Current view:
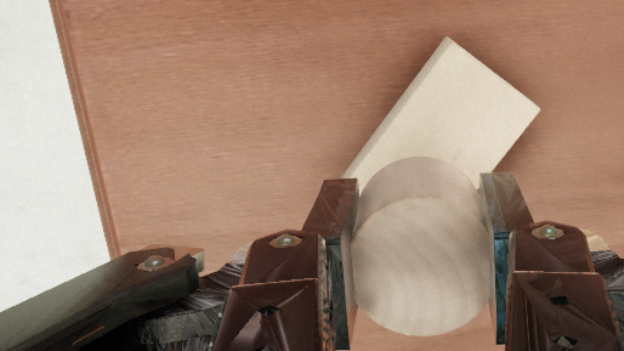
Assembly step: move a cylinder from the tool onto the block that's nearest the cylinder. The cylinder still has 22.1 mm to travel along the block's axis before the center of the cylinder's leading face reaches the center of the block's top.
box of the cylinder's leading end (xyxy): [356, 156, 482, 273]
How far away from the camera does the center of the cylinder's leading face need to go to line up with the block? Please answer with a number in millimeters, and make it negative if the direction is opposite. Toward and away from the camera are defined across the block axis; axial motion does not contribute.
-3.4
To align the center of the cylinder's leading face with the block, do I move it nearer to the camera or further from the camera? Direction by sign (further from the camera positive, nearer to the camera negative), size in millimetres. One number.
-3.4
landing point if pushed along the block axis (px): [412, 186]
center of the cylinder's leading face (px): [419, 216]
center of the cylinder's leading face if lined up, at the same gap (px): [434, 197]
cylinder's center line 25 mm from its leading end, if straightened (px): [429, 260]
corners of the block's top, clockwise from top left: [452, 40], [542, 109], [401, 287], [311, 228]
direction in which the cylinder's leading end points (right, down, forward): [0.01, -0.29, 0.96]
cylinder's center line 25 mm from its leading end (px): [420, 260]
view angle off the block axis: 17°
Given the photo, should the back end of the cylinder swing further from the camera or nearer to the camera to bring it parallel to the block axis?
further
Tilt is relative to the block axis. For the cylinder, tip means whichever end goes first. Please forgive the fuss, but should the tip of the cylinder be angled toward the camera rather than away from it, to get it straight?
Yes
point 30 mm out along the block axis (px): [437, 209]
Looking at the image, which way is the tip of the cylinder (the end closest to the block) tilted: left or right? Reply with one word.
right
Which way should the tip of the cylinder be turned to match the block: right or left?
Left
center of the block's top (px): [425, 170]
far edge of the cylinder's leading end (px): [434, 272]
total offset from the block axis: 5.4 mm
